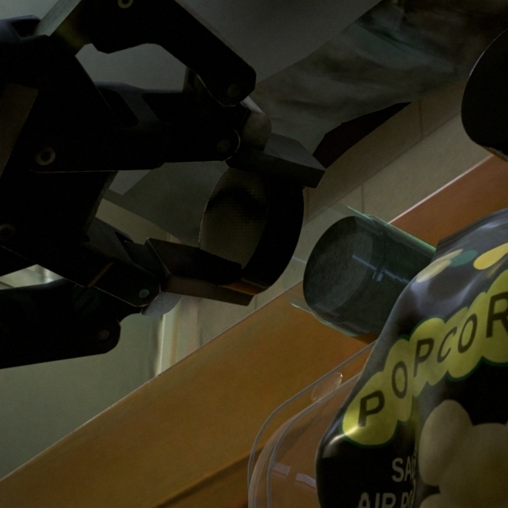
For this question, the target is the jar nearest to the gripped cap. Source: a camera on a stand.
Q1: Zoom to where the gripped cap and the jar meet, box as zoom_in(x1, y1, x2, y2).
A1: zoom_in(230, 150, 500, 420)
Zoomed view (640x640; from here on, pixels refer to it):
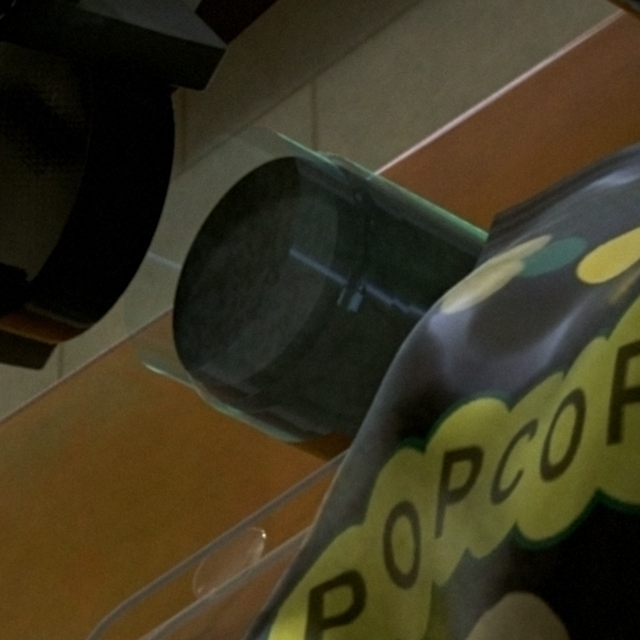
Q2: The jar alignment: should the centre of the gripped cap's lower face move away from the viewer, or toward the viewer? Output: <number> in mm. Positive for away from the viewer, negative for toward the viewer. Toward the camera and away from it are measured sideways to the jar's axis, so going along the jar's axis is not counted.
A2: 4
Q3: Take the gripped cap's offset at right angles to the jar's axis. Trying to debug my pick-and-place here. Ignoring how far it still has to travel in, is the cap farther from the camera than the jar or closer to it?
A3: Closer
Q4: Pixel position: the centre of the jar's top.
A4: [252, 269]
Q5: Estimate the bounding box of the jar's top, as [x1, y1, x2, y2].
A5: [171, 156, 338, 386]
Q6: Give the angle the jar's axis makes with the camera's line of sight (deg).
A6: 56°
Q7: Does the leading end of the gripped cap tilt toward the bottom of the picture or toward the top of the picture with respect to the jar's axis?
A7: Up
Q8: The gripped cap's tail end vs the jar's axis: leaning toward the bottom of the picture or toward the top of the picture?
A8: Down
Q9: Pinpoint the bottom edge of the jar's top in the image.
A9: [197, 381]
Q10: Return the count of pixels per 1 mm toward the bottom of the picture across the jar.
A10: 6.8
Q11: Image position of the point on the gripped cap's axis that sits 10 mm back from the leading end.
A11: [24, 171]
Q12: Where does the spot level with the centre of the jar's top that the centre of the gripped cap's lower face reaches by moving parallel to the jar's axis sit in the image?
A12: [266, 279]
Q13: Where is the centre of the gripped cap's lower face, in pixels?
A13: [84, 189]
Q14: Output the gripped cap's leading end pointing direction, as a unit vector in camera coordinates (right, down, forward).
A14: [0.83, 0.24, 0.50]
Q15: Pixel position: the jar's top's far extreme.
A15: [192, 240]
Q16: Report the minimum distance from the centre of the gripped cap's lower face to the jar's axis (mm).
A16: 4 mm
